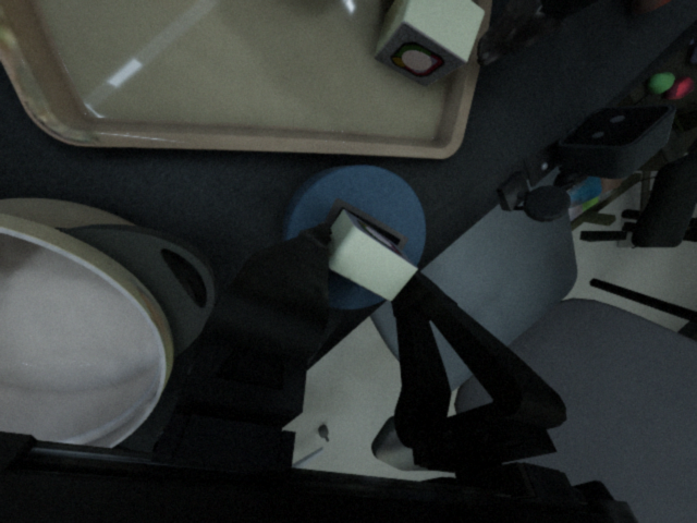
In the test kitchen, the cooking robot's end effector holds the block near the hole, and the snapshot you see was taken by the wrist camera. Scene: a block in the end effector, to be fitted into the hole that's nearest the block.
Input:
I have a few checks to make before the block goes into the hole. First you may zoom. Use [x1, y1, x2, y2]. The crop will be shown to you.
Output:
[260, 130, 450, 320]
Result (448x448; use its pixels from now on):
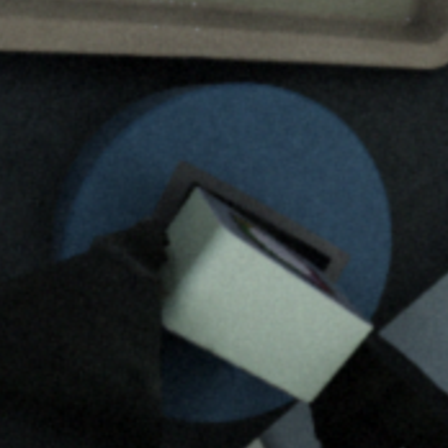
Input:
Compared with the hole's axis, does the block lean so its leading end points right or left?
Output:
Right
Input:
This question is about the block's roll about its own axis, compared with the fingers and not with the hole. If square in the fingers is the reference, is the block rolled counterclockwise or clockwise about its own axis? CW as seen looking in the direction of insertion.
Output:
Clockwise
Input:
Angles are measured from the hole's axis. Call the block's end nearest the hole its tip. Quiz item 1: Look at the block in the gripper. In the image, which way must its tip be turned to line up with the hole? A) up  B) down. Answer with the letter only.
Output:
B
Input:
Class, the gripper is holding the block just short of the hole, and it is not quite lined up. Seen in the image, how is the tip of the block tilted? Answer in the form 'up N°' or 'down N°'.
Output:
up 3°
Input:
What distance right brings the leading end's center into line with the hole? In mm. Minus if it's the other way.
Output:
3
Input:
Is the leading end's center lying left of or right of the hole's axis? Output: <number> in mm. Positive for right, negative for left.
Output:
-3
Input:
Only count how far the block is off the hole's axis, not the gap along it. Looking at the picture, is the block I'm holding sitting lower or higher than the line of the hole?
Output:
higher
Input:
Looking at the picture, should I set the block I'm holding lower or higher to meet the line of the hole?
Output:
lower
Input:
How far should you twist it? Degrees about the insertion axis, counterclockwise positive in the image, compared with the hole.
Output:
+5
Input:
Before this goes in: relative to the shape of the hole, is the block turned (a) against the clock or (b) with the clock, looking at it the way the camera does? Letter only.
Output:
b
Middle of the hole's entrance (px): (240, 269)
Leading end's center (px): (233, 263)
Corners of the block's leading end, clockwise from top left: (196, 184), (317, 266), (265, 333), (144, 261)
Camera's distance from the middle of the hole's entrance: 14.4 cm
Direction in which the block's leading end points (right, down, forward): [-0.15, -0.40, 0.90]
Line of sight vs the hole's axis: 26°
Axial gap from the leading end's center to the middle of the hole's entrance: 4 mm
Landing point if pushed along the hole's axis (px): (228, 259)
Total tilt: 9°
